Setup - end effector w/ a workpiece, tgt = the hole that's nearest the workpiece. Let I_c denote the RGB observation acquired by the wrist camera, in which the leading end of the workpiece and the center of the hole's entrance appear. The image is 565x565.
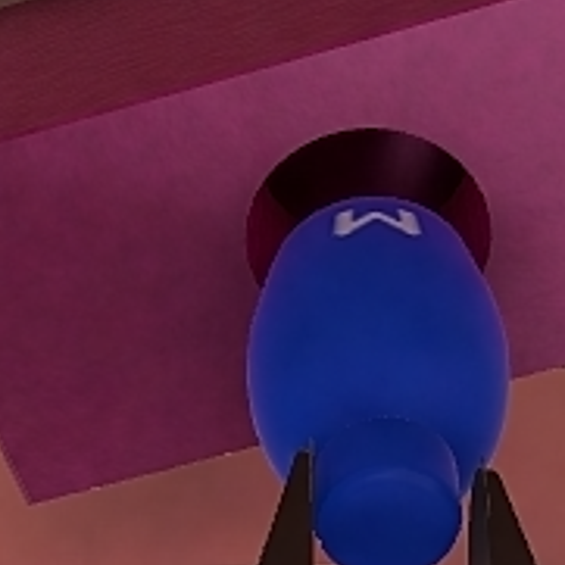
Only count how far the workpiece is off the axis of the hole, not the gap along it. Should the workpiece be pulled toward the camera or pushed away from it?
pulled
